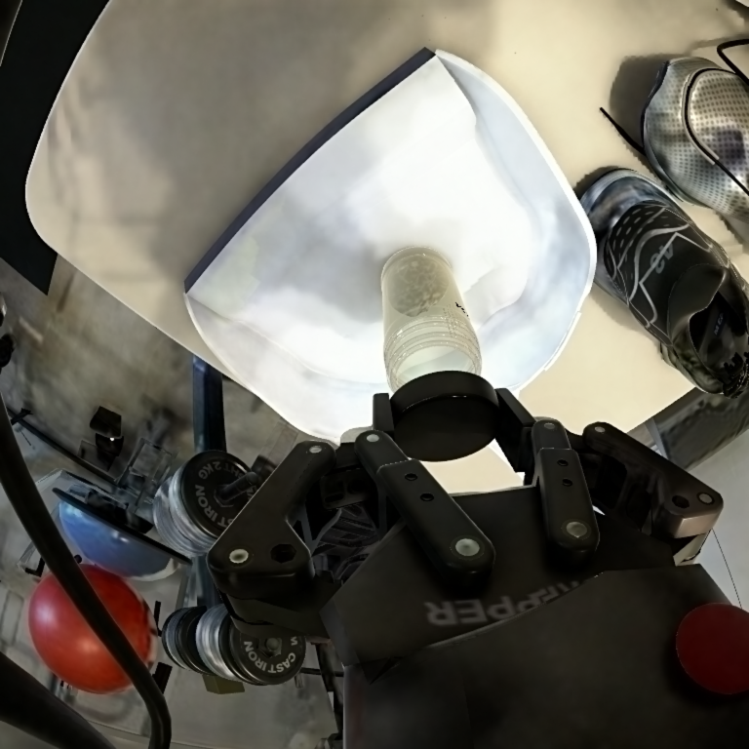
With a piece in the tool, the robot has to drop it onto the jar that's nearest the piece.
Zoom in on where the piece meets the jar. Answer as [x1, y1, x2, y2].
[350, 320, 550, 520]
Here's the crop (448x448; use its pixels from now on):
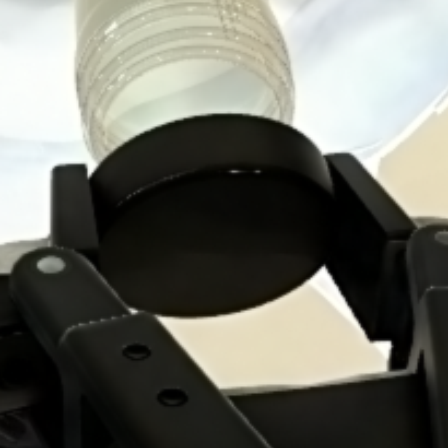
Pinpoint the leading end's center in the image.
x=206, y=200
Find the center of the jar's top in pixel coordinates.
x=193, y=133
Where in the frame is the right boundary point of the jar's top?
x=296, y=113
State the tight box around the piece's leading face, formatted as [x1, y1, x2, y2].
[80, 112, 328, 270]
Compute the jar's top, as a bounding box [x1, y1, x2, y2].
[89, 49, 295, 204]
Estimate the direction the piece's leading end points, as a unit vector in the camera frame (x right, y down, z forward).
[-0.02, -0.72, 0.69]
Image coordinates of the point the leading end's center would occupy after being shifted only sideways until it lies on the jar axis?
x=201, y=179
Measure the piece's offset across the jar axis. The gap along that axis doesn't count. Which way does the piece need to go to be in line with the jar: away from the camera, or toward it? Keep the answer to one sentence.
It needs to go toward the camera.
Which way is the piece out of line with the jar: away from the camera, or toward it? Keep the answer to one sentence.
It is out of line away from the camera.
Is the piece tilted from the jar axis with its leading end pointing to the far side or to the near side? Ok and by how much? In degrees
5 degrees to the near side
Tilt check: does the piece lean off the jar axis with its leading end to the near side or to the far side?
near side
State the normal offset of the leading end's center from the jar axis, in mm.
6.1
